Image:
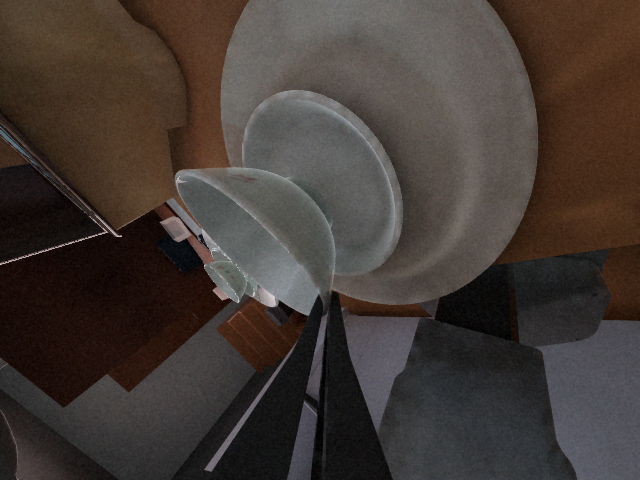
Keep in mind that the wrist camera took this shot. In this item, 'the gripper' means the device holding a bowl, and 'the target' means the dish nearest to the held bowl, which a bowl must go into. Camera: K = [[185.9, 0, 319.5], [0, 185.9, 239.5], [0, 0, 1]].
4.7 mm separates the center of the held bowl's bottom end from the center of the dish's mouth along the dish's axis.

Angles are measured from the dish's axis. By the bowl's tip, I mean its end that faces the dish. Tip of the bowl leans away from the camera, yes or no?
No
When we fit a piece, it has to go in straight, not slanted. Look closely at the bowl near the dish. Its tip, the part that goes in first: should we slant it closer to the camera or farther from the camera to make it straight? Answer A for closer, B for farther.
B
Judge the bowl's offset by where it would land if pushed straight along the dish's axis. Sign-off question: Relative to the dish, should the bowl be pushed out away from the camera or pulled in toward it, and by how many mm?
Out away from the camera, 5.9 mm
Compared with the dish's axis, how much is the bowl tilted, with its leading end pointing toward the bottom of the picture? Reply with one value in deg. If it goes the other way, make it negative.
-4
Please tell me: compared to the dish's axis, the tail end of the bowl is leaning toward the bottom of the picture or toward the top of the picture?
down
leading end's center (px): (305, 206)
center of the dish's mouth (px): (305, 207)
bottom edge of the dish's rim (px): (354, 273)
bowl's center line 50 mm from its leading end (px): (258, 249)
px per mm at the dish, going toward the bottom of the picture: 1.2
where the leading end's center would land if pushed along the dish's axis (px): (309, 204)
